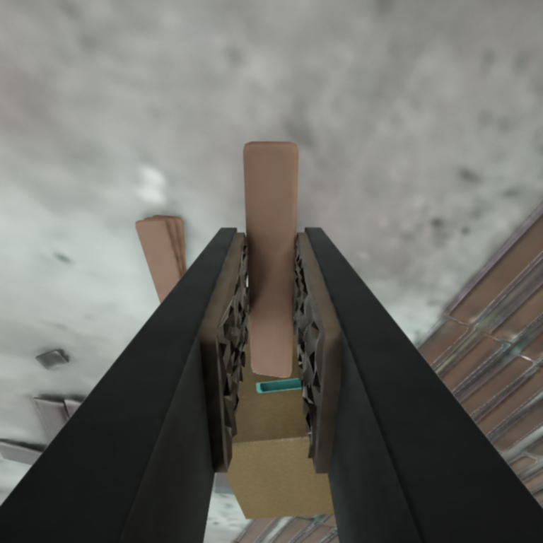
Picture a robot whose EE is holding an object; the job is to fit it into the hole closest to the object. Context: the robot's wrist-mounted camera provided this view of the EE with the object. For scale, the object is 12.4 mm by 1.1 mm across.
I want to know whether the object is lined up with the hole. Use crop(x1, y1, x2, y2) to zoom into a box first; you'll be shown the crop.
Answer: crop(140, 260, 350, 470)
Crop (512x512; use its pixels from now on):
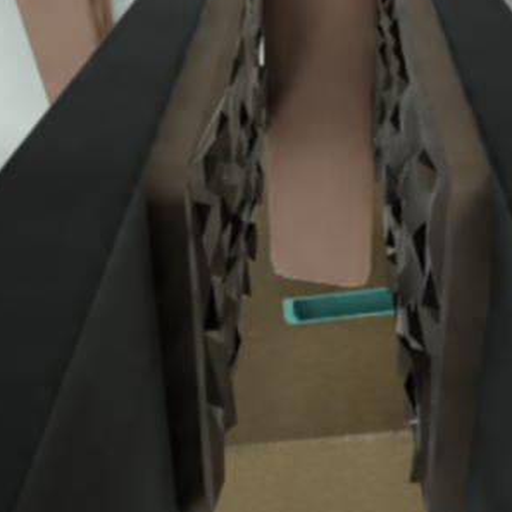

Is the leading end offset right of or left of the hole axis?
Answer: left

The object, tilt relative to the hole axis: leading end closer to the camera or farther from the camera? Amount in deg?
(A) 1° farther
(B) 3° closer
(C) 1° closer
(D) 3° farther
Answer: B

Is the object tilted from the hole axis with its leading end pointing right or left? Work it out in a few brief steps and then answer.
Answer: Leading end at (319, 282)
30 mm back along its center line: (318, 67)
If it were straight, that would be at (266, 84)
The difference has a component of 54.6 px right
At about 9.45 px/mm, that's 54.6 / 9.45 = 5.8 mm
Its rear end leans asin(5.8 / 30) = 11° that way, so its leading end points left
Answer: left

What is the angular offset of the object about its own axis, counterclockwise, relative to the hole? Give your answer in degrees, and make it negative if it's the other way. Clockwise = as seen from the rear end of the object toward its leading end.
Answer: -9

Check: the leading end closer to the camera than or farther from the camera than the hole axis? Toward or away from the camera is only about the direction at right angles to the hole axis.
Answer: closer

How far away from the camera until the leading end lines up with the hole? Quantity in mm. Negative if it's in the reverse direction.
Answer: 4.5

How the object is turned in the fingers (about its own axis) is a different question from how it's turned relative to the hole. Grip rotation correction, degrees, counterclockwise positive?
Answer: +11°

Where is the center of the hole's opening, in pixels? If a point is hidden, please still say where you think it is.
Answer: (345, 305)

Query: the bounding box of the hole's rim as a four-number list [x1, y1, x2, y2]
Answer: [292, 288, 398, 320]

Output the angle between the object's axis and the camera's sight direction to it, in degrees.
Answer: 47°

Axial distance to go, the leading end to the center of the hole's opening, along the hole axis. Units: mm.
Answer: 10.3 mm

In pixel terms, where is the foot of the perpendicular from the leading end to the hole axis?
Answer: (332, 250)
